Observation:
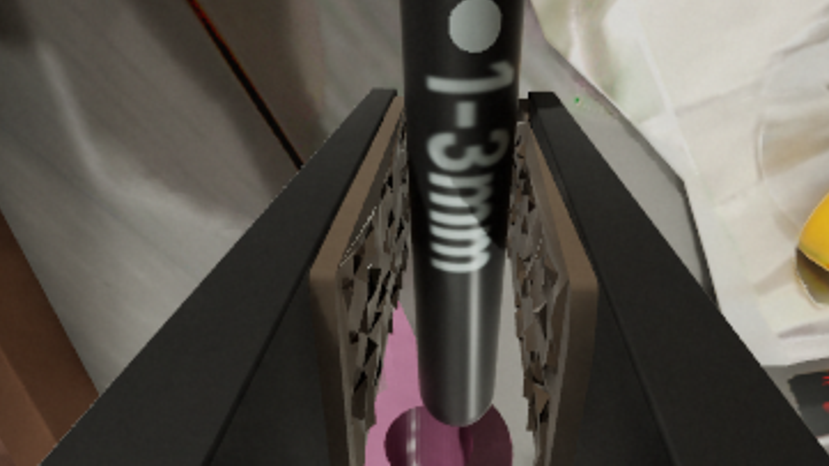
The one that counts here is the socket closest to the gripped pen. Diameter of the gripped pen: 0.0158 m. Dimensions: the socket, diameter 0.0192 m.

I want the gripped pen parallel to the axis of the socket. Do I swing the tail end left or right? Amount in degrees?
1° right
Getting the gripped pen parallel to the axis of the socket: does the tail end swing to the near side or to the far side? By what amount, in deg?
14° to the far side
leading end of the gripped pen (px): (456, 392)
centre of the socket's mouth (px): (428, 440)
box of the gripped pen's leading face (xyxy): [420, 359, 492, 429]
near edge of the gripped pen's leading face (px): (457, 429)
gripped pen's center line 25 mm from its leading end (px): (457, 311)
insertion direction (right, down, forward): [-0.01, 0.96, 0.27]
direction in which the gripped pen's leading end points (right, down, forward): [0.00, 0.87, 0.50]
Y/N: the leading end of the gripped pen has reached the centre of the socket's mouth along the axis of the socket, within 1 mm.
no
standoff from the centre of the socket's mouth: 12.6 mm
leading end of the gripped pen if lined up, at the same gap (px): (428, 393)
